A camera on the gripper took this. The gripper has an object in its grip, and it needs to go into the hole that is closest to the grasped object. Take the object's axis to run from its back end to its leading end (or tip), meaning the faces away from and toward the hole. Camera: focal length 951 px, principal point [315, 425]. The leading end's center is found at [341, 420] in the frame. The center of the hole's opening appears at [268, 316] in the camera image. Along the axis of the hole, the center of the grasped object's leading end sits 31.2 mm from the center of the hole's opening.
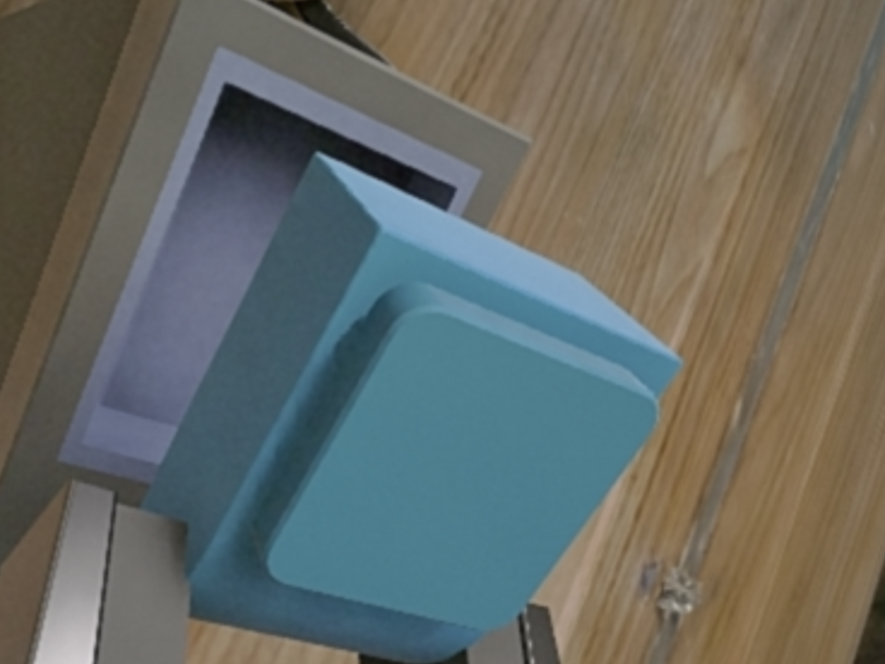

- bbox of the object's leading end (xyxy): [112, 149, 580, 616]
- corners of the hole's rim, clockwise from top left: [225, 81], [458, 188], [302, 501], [81, 443]
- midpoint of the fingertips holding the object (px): [287, 596]
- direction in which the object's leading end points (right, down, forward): [-0.24, -0.52, 0.82]
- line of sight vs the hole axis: 25.1°
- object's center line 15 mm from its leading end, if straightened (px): [391, 493]
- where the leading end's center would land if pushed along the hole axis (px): [269, 314]

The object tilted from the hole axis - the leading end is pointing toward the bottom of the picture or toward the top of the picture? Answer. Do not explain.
up

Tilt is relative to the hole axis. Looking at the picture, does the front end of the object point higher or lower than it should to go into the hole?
higher

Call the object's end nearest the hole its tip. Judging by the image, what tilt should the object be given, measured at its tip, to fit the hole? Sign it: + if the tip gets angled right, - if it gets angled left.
-2.0°

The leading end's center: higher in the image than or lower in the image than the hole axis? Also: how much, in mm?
0 mm

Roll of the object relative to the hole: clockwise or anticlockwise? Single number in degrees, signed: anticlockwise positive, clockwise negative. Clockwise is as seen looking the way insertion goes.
-1.1

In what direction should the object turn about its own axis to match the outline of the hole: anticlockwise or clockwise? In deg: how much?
1.1° anticlockwise
